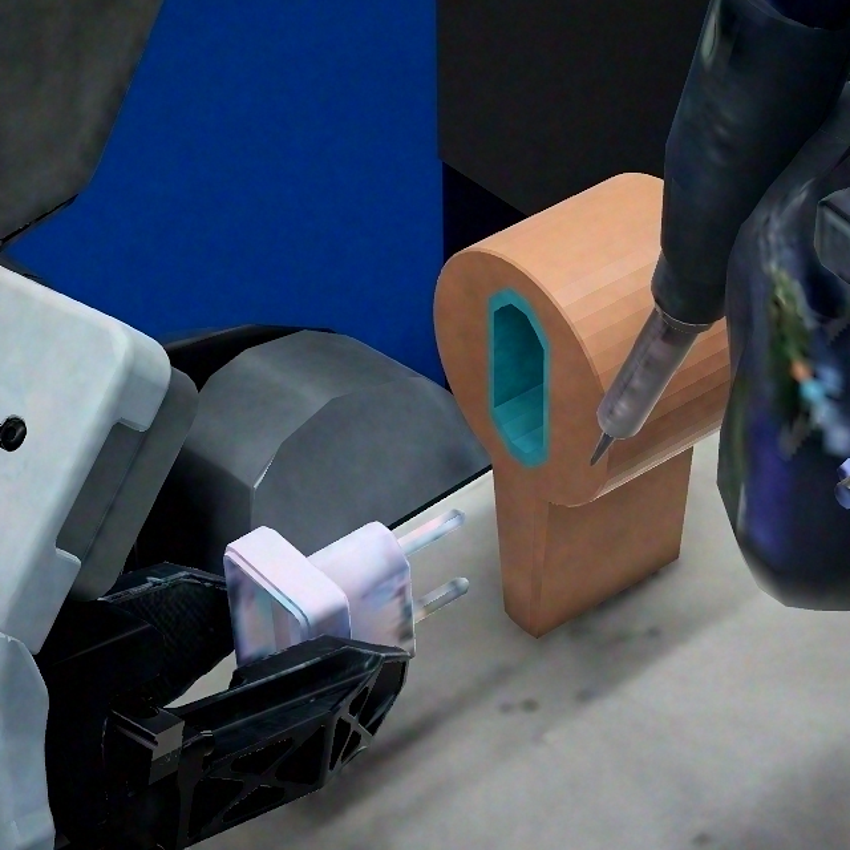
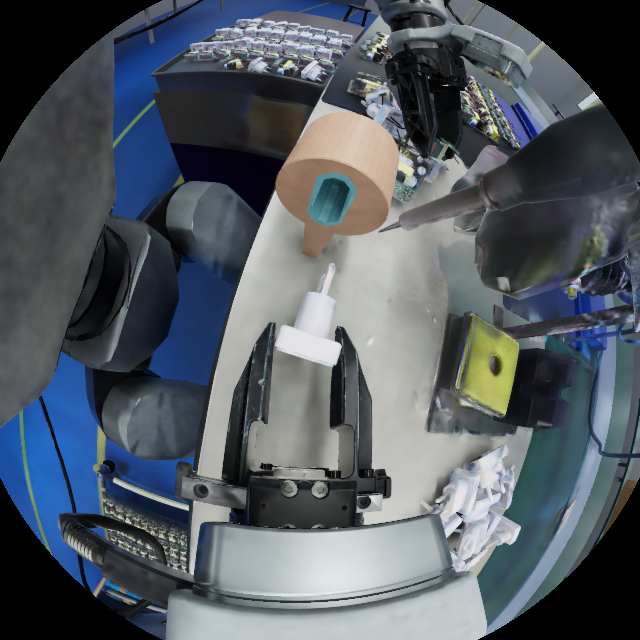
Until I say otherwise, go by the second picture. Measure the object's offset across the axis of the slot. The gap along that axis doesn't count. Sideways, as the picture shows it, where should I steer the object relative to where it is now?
Further left
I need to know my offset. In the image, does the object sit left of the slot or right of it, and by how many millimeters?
Right of it, 11.0 mm
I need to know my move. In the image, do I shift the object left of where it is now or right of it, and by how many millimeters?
Left of it, 11.0 mm
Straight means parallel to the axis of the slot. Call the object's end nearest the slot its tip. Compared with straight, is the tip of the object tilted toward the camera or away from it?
The tip is tilted 2° toward the camera.
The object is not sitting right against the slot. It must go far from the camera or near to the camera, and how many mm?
Near to the camera, by 24.3 mm.
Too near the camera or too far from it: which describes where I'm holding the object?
Too far from it.
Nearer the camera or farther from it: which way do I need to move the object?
Nearer the camera.
